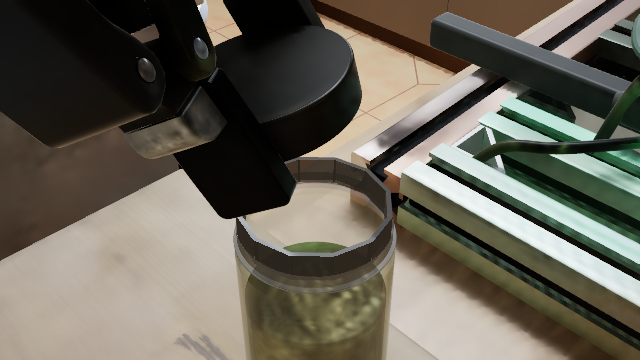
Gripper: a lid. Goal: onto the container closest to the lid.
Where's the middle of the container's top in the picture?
(314, 202)

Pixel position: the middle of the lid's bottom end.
(271, 110)

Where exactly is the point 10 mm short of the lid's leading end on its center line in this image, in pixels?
(261, 79)

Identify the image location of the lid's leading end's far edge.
(271, 64)

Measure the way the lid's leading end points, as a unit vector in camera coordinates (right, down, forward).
[0.21, 0.76, 0.61]

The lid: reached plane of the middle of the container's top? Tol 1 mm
No

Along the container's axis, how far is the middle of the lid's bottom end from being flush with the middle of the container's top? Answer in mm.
23.5 mm

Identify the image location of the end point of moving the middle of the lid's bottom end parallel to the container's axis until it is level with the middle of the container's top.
(274, 178)

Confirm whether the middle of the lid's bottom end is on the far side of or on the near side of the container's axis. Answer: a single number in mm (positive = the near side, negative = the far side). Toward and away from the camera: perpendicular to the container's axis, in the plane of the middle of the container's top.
-11.8

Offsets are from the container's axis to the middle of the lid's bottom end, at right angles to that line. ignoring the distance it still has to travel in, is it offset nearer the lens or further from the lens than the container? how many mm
further from the lens, 11.8 mm

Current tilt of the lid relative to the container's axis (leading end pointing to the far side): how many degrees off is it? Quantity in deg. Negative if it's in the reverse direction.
0

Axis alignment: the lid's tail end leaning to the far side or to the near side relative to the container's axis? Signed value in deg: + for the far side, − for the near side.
0

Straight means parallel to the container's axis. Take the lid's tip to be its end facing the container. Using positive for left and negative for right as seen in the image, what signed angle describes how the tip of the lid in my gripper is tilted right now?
-12°

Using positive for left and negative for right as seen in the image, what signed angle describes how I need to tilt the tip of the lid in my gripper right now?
12°
